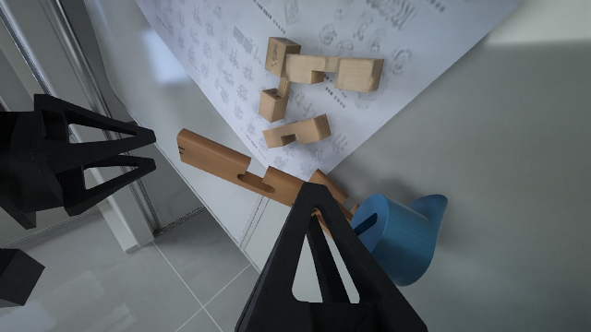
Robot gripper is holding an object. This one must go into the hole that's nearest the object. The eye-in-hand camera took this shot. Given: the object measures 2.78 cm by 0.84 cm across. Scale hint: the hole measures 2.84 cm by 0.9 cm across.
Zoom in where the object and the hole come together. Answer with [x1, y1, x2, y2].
[150, 60, 410, 320]
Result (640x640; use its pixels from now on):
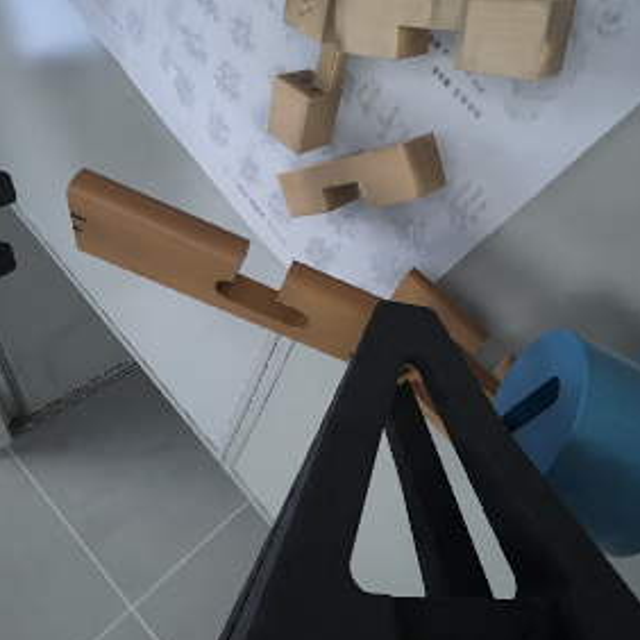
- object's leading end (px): [419, 356]
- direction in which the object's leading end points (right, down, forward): [0.91, 0.40, 0.11]

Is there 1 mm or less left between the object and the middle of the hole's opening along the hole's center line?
no
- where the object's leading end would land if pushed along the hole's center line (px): [526, 410]

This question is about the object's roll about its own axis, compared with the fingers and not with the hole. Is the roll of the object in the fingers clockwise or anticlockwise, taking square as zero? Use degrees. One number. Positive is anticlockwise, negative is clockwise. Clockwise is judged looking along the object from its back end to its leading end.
-2

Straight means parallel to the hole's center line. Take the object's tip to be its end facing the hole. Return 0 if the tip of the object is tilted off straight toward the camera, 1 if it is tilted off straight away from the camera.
1

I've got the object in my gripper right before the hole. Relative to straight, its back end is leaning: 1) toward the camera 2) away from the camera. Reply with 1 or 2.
1

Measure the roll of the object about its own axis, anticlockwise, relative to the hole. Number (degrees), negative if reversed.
-8

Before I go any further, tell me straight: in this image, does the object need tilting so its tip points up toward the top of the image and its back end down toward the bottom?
No

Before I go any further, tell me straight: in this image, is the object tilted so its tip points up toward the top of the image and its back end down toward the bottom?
Yes
